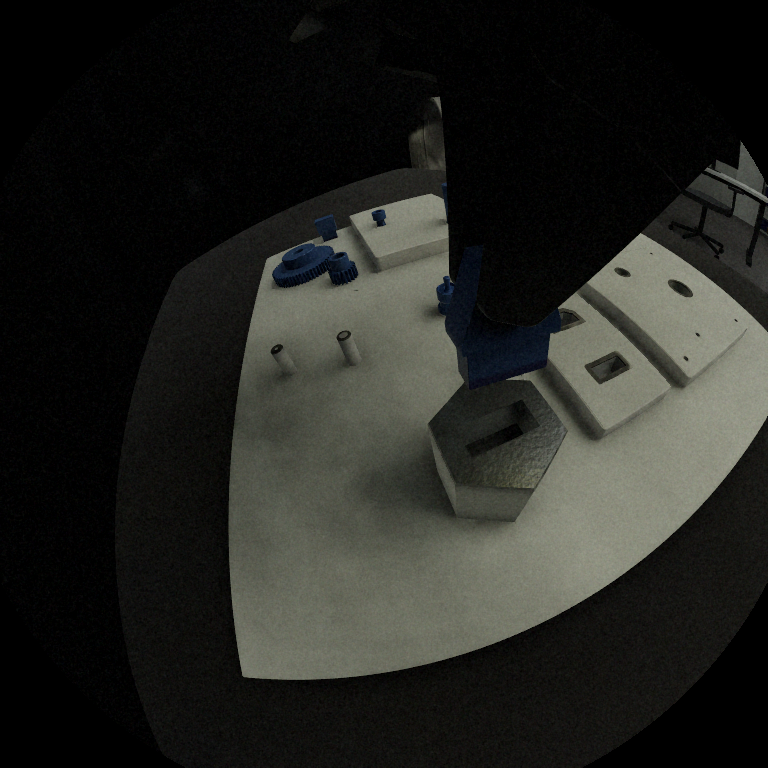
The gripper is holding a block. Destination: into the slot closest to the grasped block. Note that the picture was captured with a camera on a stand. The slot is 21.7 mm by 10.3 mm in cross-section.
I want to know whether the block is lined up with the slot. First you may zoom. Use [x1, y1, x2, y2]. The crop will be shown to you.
[380, 270, 610, 500]
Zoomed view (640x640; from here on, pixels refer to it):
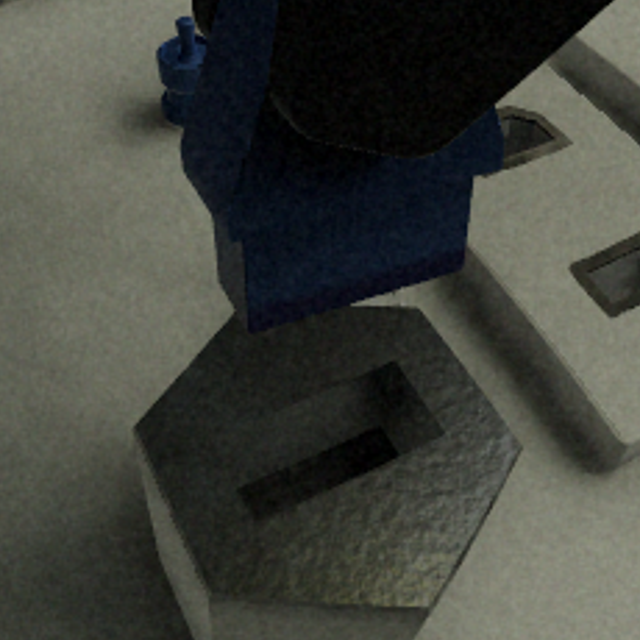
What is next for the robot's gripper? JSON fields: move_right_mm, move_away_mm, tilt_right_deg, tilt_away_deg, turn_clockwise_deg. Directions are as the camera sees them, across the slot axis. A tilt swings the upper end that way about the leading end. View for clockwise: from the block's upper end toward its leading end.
{"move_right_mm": 0.5, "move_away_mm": 0.2, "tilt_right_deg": 3, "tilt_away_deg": -8, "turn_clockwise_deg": -5}
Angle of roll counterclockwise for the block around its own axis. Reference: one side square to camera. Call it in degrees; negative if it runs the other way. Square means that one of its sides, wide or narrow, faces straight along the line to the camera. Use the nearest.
27
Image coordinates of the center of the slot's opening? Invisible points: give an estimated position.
x=330, y=437
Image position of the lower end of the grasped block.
x=342, y=275
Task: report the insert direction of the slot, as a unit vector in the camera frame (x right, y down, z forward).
[0.23, 0.64, 0.73]
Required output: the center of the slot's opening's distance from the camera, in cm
8.4 cm
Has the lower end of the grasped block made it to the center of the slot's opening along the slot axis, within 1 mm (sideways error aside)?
No
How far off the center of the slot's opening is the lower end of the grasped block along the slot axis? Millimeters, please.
24 mm
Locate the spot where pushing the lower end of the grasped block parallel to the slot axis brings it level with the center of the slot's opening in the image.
x=324, y=438
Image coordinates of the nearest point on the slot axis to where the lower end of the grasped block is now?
x=349, y=273
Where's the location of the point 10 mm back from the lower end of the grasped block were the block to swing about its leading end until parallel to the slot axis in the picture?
x=349, y=175
